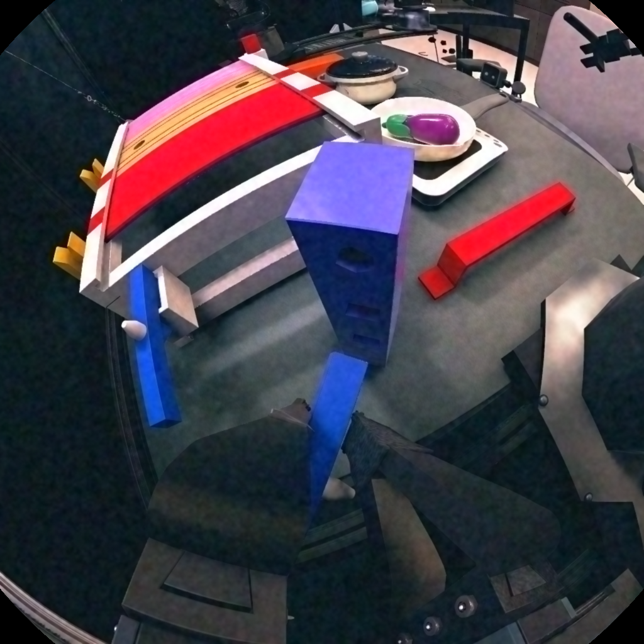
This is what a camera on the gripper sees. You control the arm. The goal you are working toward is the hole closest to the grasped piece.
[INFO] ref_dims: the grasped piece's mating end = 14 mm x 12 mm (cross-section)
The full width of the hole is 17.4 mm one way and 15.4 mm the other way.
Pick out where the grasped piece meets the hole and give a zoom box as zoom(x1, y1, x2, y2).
zoom(230, 250, 480, 500)
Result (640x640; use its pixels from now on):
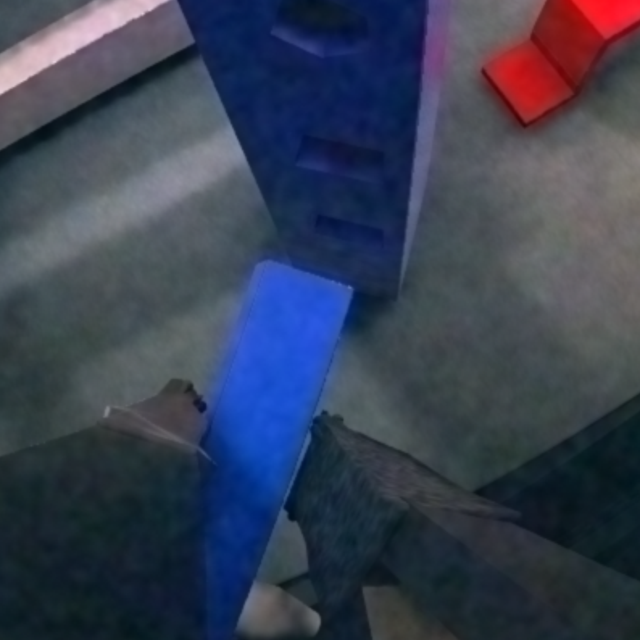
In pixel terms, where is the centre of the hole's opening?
[336, 159]
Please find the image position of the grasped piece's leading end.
[303, 275]
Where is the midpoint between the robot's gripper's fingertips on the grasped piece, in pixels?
[248, 434]
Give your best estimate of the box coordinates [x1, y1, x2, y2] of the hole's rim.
[284, 130, 384, 185]
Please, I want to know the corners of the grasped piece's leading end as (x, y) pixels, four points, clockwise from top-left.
[256, 263], [267, 258], [355, 288], [336, 290]
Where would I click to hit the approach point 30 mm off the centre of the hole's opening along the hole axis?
[290, 320]
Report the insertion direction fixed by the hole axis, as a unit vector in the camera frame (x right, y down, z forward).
[0.30, -0.91, 0.30]
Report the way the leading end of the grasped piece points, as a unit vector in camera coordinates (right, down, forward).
[0.32, -0.93, 0.19]
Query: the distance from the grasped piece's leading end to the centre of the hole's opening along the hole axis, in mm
24.1
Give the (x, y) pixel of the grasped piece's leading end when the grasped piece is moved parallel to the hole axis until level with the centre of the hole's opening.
[343, 137]
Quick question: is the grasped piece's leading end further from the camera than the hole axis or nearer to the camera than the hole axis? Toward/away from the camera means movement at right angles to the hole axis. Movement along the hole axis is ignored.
Nearer
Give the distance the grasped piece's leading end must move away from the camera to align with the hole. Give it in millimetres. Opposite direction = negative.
10.4
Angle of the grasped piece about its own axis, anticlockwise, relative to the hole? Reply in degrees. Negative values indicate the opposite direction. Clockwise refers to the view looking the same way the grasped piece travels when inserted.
-19.4
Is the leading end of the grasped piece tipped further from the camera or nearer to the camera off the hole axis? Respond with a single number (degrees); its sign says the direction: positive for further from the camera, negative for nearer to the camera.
-6.3
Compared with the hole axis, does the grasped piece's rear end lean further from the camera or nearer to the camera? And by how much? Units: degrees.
6.3 degrees further
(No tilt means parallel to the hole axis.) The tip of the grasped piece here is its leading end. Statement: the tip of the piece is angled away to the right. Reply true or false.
true
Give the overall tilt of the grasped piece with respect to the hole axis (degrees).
6.5
